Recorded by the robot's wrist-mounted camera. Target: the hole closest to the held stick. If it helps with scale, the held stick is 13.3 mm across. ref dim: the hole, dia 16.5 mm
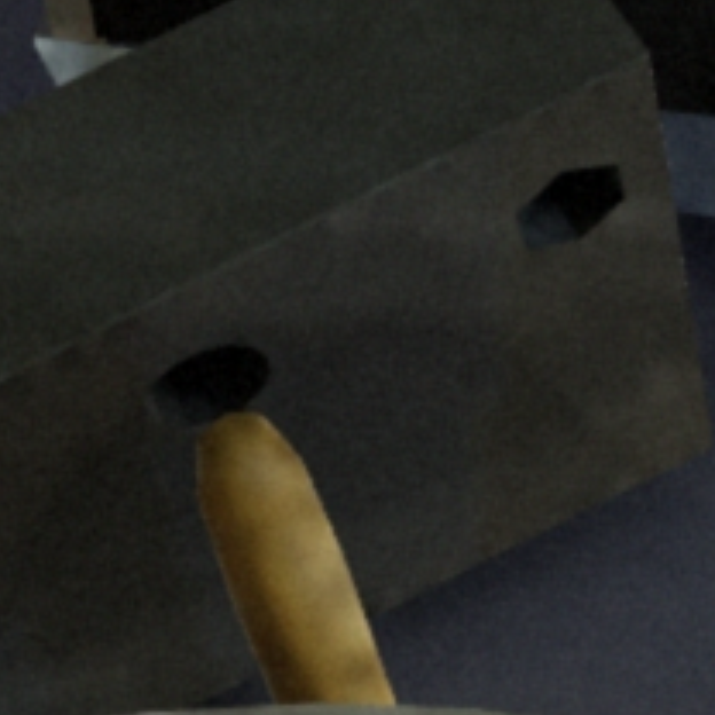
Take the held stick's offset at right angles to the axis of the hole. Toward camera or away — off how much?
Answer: 3 mm toward the camera.
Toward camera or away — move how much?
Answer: 3 mm away from the camera.
